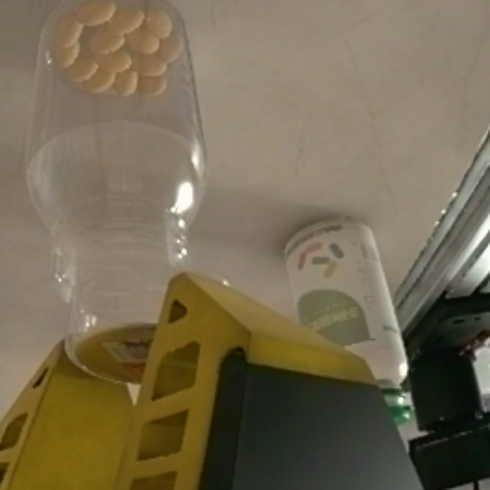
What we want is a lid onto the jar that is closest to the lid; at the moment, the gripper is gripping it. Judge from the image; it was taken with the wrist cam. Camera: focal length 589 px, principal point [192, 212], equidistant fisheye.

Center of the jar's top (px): [121, 285]
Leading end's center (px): [154, 300]
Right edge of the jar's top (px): [189, 281]
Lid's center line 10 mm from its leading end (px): [152, 339]
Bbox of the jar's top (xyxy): [52, 250, 189, 313]
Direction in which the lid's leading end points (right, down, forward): [0.03, -0.80, 0.59]
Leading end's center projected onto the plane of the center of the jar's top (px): [153, 278]
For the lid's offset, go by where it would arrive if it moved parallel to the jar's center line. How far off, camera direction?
3.0 mm too close to the camera.
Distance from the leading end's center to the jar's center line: 8.4 mm
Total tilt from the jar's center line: 7.7°
